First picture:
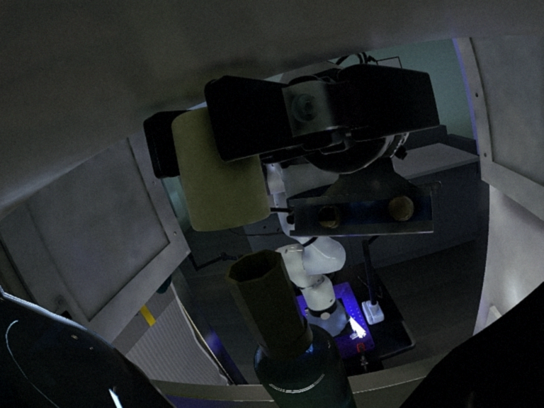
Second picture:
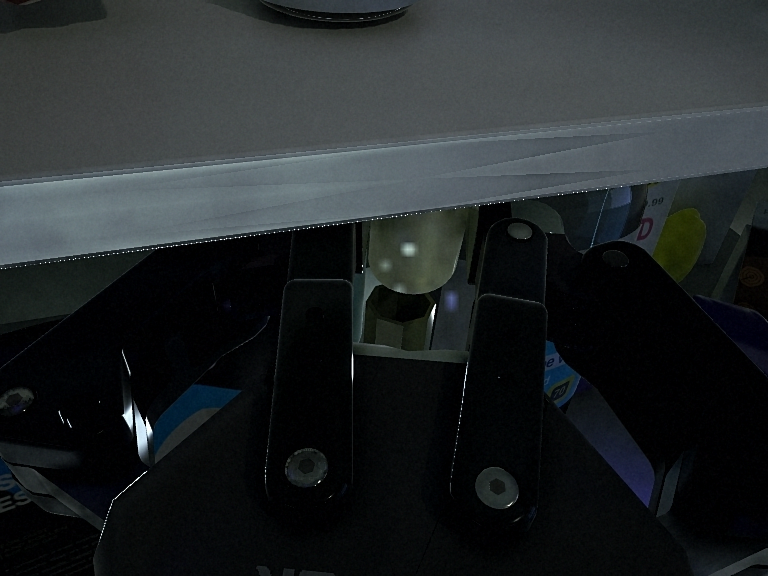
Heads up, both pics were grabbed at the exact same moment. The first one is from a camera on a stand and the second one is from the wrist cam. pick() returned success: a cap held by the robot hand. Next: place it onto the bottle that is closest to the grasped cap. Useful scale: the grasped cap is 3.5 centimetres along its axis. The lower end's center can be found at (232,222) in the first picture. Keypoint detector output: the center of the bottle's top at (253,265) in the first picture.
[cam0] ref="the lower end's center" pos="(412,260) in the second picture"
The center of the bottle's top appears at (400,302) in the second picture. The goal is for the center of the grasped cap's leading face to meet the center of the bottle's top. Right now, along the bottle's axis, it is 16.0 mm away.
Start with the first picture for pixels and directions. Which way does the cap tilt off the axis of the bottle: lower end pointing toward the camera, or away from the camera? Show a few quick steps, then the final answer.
If it were straight, the cap would be seen about 72° from end-on
It's seen about 82° from end-on
Its upper end leans 82 - 72 = 10° away from the camera, so its lower end points toward the camera
Answer: toward
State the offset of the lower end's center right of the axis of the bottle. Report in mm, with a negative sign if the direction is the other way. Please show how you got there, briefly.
Lower end at (232,222), bottle at (253,265)
Gap along the axis ≈ 16.0 mm
Pushed straight on, it lands at (248,264)
Its miss has a component of 3.4 px left
Scale that way ≈ 2.98 px/mm
Offset = 3.4 / 2.98 = 1.1 mm
Answer: -1.1
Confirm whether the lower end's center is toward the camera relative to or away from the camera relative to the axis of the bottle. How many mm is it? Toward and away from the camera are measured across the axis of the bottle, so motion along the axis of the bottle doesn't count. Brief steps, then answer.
The first picture: lower end at (232,222), bottle at (253,265)
The second picture: lower end at (412,260), bottle at (400,302)
Let g be the gap along the axis, d the offset away from the first picture's camera, and s the offset to the right in the first picture
s ≈ -1.1 mm
In the first picture it looks 14.9 mm out along the axis: 0.88 g + 0.47 d = 14.9
In the second picture it looks 12.0 mm out along the axis: 0.76 g - 0.44 d - 0.47 s = 12.0
Solving: g = 16.1 mm, d = 1.6 mm
Answer: away, 1.6 mm
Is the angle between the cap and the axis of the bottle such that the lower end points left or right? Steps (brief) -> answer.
Lower end at (232,222)
20 mm back along its center line: (220,160)
If it were straight, that would be at (209,162)
The difference has a component of 11.2 px right
At about 3.27 px/mm, that's 11.2 / 3.27 = 3.4 mm
Its upper end leans asin(3.4 / 20) = 10° that way, so its lower end points left
Answer: left
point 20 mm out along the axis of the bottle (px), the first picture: (231,211)
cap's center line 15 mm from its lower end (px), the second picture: (416,224)
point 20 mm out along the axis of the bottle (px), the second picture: (406,247)
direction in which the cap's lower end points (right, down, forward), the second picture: [-0.04, 0.60, 0.80]
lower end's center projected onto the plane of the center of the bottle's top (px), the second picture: (407,303)
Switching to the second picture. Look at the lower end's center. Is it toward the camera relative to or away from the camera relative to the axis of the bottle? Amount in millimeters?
toward, 0.3 mm
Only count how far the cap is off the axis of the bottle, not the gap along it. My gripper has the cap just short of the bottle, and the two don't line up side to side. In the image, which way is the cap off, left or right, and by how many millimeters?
Right, 2.0 mm
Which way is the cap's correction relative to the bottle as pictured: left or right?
Left
